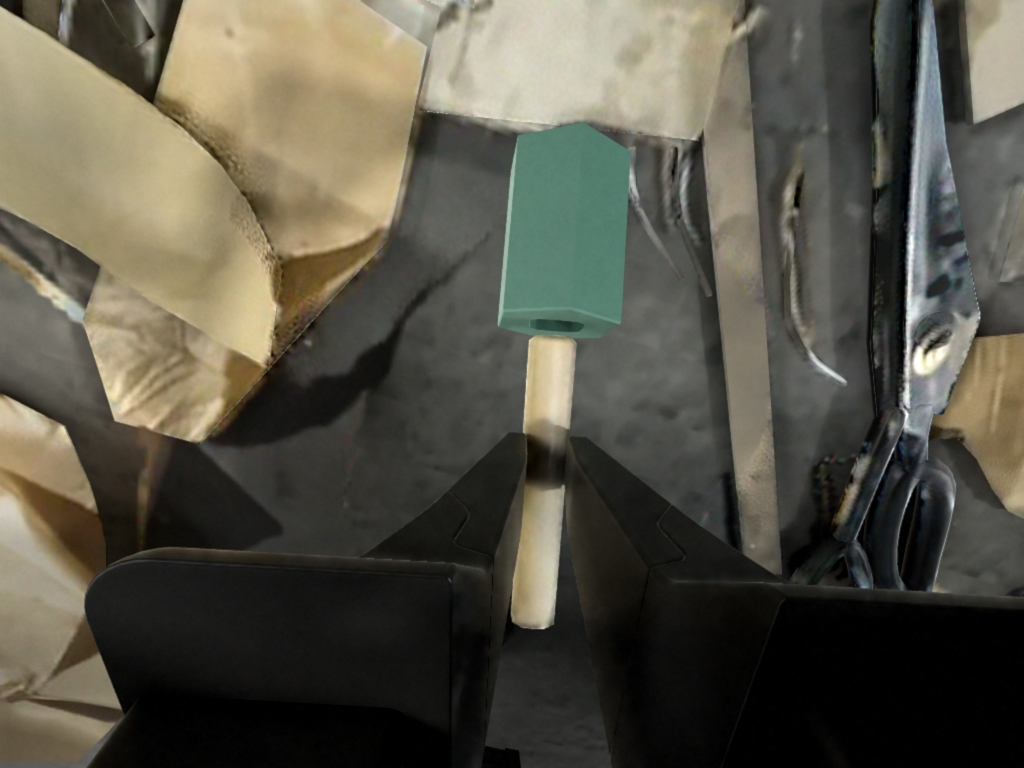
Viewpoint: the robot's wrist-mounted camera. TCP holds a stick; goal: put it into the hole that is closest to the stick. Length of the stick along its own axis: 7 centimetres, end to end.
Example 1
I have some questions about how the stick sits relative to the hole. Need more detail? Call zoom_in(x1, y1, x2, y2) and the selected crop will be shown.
zoom_in(450, 250, 700, 500)
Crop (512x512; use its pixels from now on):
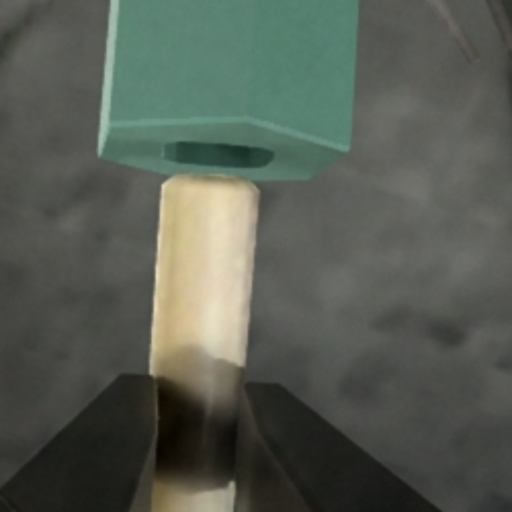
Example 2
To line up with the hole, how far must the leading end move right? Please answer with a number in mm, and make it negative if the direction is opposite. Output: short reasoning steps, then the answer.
Leading end at (211, 175), hole at (216, 155)
Gap along the axis ≈ 3.9 mm
Pushed straight in, it lands at (214, 141)
Its miss has a component of 3.7 px left
Scale that way ≈ 8.83 px/mm
Offset = 3.7 / 8.83 = 0.4 mm
=> +0.4
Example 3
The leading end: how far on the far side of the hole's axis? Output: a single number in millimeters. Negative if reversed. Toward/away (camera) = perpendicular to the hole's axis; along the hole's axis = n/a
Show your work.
Leading end at (211, 175), hole at (216, 155)
Gap along the axis ≈ 3.9 mm
Pushed straight in, it lands at (214, 141)
Its miss has a component of 13.8 px toward the camera
Scale that way ≈ 2.16 px/mm
Offset = 13.8 / 2.16 = 6.4 mm
=> -6.4
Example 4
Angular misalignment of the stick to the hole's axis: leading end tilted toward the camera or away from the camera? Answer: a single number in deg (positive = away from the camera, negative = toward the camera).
-16
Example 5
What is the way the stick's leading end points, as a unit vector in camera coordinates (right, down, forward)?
[0.06, -0.99, -0.16]
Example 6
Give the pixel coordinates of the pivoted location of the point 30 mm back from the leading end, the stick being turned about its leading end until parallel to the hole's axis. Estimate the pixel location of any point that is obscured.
(191, 451)
